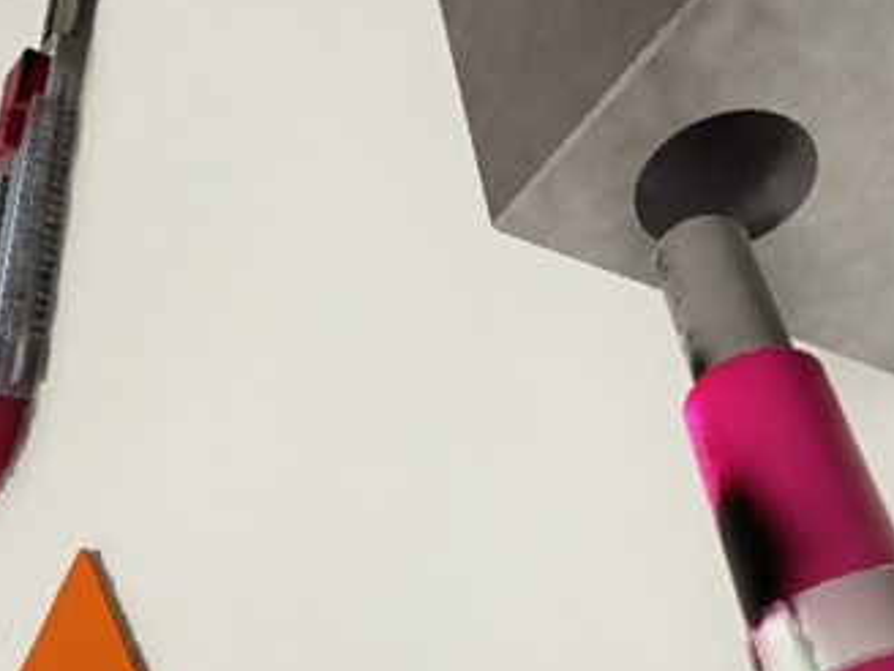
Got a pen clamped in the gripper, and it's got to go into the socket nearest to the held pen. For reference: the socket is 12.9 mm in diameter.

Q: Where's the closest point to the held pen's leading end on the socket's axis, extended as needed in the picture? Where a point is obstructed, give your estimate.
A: (728, 186)
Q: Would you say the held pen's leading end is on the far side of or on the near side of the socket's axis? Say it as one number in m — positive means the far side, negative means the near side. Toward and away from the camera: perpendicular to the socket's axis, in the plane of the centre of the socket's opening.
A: 0.0045
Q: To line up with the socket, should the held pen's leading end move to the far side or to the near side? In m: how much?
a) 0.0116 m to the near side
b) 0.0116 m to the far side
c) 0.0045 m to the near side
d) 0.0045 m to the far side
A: c
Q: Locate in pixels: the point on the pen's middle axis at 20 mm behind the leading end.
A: (787, 481)
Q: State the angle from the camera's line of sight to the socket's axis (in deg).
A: 47
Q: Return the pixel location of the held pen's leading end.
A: (698, 246)
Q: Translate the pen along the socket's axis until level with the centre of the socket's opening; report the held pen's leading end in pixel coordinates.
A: (698, 244)
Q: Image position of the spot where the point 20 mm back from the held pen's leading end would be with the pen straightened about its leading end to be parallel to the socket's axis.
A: (790, 485)
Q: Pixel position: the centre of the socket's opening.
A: (728, 185)
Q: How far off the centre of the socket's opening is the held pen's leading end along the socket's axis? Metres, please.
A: 0.0002 m
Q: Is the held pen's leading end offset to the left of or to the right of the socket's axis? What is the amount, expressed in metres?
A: 0.0034 m left
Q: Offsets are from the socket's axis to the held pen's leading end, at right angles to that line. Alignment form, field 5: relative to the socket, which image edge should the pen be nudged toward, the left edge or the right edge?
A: Right edge
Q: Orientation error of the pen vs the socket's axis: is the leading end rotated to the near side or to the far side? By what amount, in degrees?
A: 2 degrees to the far side
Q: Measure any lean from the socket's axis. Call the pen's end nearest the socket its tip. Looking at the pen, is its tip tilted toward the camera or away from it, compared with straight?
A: away
